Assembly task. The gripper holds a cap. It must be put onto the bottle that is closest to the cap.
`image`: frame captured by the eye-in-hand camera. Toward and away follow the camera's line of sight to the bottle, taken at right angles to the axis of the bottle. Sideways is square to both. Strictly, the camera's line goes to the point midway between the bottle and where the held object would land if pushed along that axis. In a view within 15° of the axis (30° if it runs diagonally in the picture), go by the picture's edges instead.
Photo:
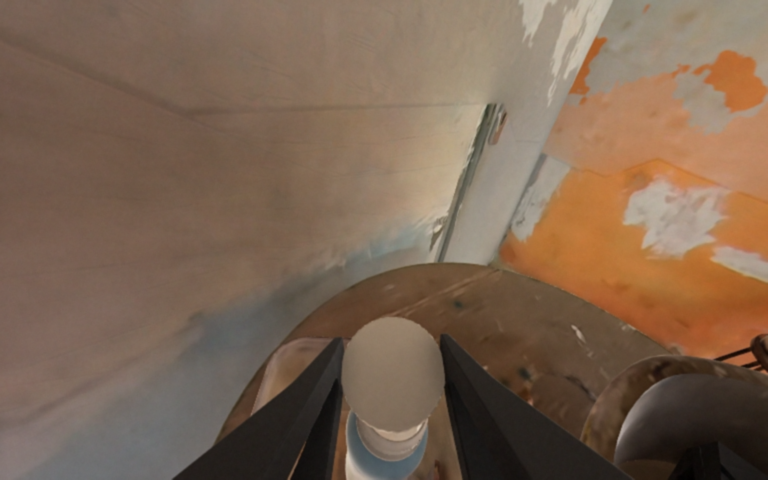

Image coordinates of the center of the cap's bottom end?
[393, 374]
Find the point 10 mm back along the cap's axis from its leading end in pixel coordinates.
[392, 368]
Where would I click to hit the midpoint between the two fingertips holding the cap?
[391, 347]
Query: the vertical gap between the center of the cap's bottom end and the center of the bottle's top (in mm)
33.3 mm
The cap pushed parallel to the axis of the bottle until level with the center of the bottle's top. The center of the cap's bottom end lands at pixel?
[384, 404]
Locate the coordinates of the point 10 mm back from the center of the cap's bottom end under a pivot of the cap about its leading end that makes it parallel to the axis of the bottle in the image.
[396, 362]
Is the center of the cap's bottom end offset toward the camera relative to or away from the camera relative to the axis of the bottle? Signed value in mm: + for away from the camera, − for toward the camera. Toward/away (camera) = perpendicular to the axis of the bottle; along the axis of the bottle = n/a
-2.9
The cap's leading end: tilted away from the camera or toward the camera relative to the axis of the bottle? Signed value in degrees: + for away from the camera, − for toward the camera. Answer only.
16
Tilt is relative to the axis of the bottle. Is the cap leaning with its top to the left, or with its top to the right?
Top to the left
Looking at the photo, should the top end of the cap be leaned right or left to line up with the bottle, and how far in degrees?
Right, 4°
